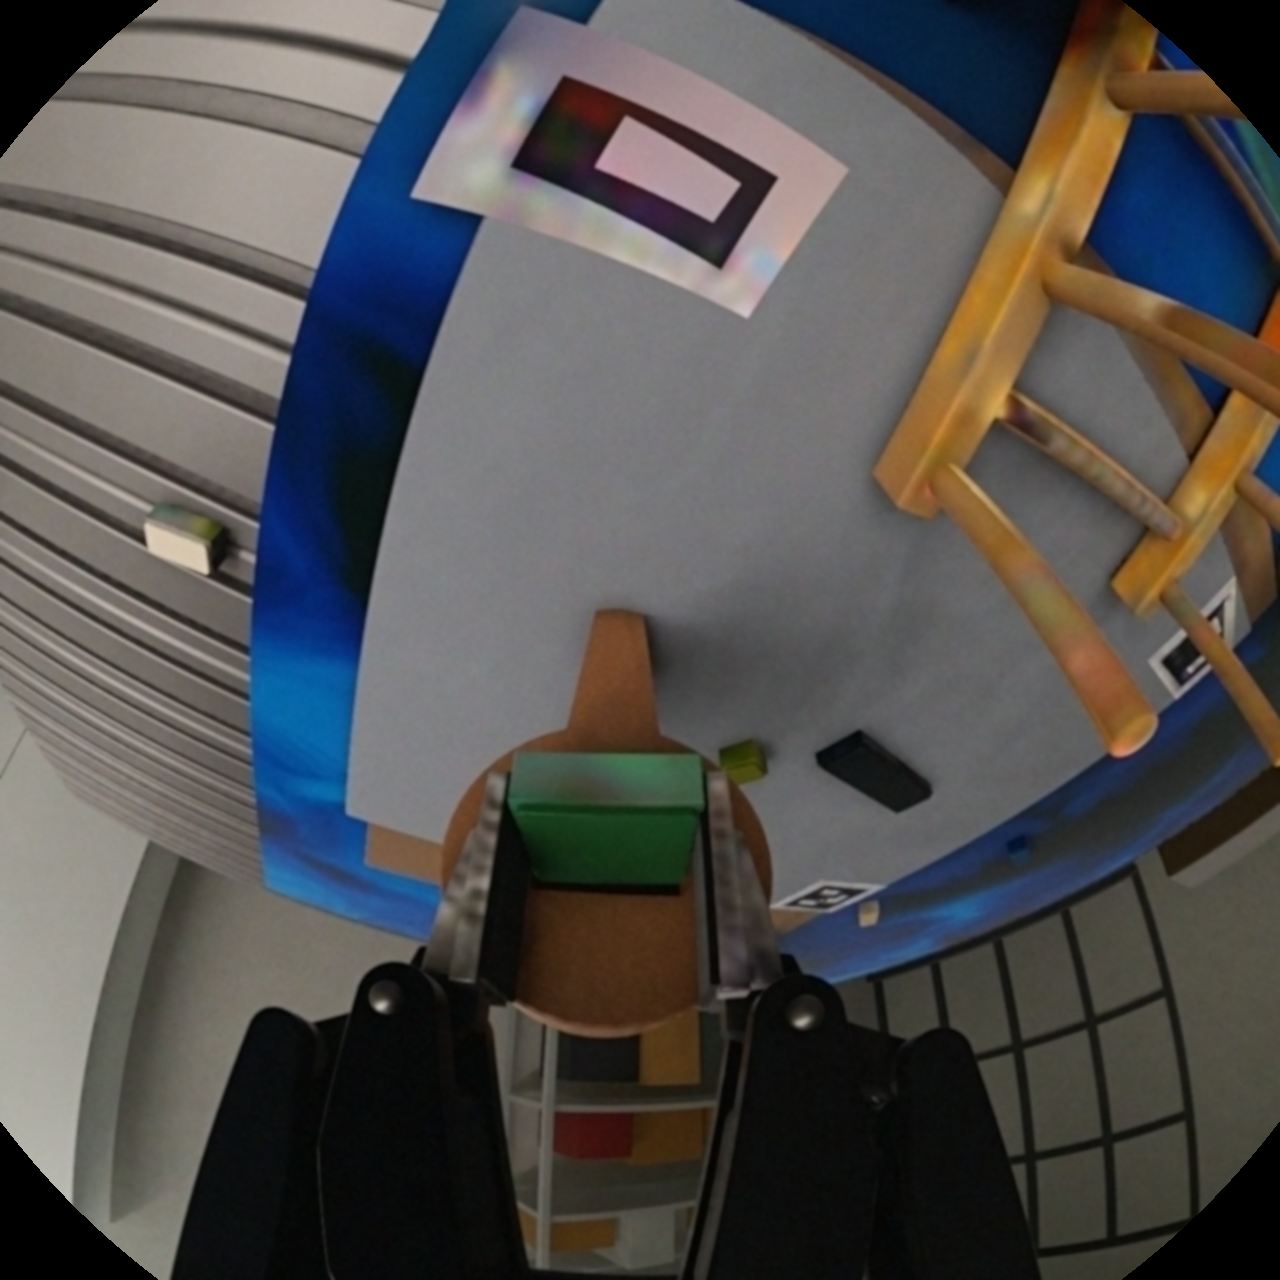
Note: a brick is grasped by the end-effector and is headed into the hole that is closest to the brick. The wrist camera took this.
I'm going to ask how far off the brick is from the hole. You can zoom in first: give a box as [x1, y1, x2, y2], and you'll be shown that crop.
[490, 650, 850, 1010]
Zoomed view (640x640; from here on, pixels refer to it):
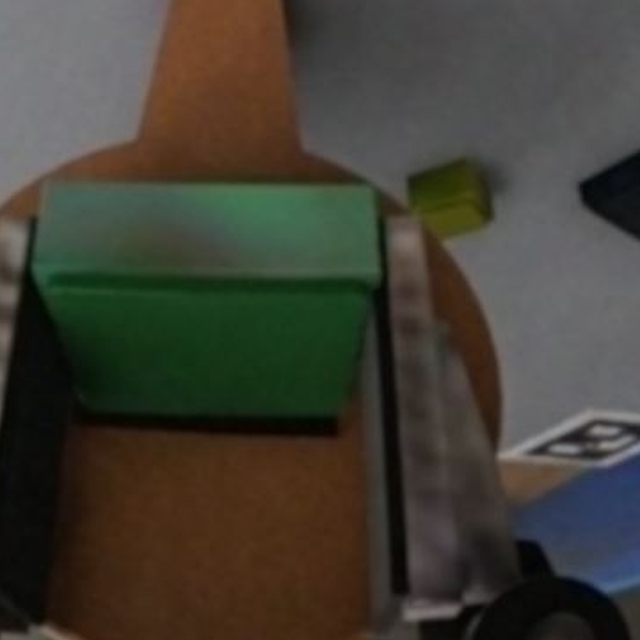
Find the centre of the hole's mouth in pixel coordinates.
(208, 374)
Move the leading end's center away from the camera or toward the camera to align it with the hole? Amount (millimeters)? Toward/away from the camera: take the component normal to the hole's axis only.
2 mm away
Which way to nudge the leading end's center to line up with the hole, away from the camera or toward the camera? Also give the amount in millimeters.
2 mm away
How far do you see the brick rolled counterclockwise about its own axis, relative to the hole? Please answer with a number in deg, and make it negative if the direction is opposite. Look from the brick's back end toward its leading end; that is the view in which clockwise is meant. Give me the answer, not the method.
1
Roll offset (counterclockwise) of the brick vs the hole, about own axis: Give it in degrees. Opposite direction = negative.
1
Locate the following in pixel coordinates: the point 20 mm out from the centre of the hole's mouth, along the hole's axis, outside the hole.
(214, 305)
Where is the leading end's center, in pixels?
(214, 375)
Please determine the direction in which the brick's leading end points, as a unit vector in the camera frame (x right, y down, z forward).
[-0.02, 0.73, 0.68]
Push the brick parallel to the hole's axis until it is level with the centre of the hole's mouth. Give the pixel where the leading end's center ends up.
(213, 388)
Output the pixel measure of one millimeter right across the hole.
8.2
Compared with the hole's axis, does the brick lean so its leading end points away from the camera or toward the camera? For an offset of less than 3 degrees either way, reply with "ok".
ok
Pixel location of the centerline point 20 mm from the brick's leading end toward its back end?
(210, 296)
